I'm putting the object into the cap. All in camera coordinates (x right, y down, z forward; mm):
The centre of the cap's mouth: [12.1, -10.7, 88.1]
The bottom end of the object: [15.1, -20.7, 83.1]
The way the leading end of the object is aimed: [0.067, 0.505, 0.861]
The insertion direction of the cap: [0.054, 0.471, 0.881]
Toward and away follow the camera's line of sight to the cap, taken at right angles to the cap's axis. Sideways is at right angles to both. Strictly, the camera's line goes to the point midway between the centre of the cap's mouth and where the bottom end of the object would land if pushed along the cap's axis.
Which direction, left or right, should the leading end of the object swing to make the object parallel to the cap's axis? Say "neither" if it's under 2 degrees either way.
neither
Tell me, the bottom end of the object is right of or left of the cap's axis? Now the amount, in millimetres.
2 mm right
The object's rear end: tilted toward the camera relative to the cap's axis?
no
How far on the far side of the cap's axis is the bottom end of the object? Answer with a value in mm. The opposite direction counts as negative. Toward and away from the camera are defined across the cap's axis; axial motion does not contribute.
7
